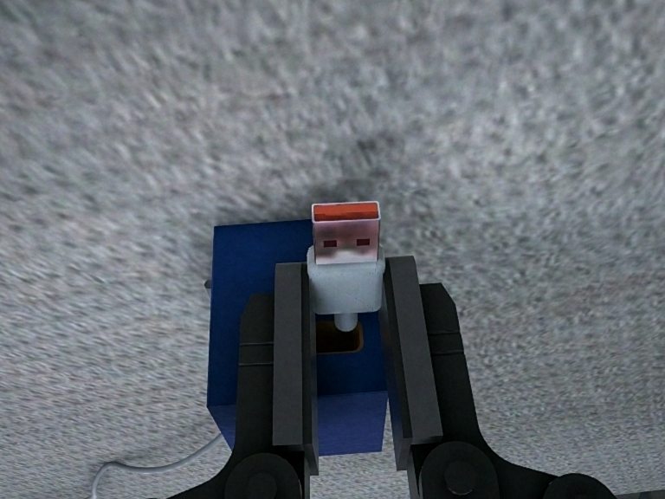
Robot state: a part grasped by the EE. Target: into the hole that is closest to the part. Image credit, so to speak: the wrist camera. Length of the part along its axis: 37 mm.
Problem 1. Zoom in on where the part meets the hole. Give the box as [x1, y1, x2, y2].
[210, 210, 460, 460]
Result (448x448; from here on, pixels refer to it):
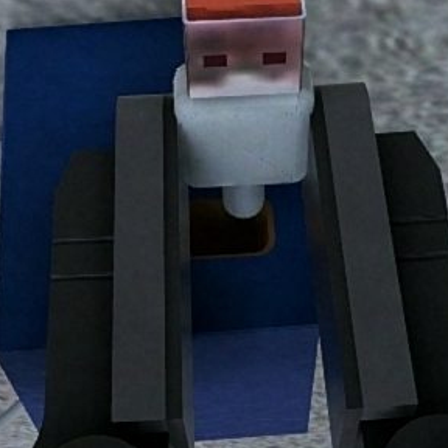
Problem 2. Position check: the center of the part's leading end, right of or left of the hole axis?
right
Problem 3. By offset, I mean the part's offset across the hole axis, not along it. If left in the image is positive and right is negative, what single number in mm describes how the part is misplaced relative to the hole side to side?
-4.8 mm
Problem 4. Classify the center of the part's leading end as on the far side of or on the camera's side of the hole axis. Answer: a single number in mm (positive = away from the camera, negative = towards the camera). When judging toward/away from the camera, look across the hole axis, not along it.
-0.3
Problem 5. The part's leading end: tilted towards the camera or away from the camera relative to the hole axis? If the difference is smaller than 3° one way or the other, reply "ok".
towards
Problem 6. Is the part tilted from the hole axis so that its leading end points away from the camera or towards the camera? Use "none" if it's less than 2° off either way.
towards
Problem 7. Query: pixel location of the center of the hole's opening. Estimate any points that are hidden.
(206,228)
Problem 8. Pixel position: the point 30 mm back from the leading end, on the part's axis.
(243,47)
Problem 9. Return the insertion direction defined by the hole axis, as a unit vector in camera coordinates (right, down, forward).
[0.03, 0.55, 0.84]
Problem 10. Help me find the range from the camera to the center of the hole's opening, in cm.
15.0 cm
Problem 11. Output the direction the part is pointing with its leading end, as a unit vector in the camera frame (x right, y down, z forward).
[0.02, 0.62, 0.78]
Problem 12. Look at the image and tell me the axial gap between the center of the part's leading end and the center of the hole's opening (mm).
7.3 mm
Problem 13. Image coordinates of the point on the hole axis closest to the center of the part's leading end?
(204,202)
